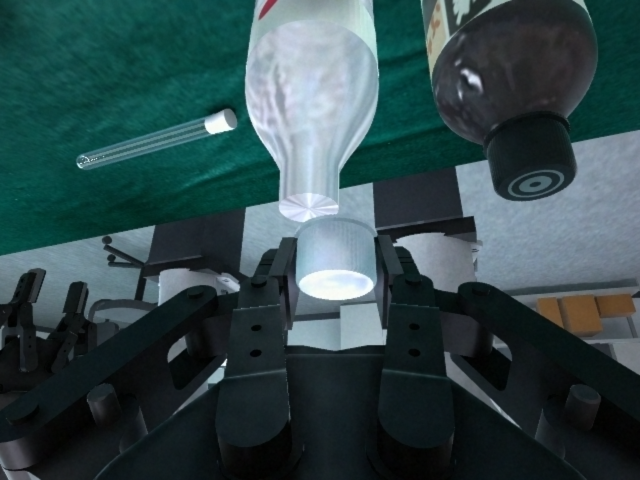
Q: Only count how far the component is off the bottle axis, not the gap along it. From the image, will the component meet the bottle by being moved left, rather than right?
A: Yes
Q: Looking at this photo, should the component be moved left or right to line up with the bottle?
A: It should be moved left.
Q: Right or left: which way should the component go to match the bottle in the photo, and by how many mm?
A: Left, 11.6 mm
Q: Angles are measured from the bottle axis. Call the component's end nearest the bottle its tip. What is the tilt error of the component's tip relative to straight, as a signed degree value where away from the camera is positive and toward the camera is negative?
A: +7°
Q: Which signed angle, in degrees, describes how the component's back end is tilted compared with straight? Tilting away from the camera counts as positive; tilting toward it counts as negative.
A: -7°
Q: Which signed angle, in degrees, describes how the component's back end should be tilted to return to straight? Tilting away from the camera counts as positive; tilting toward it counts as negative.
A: +7°
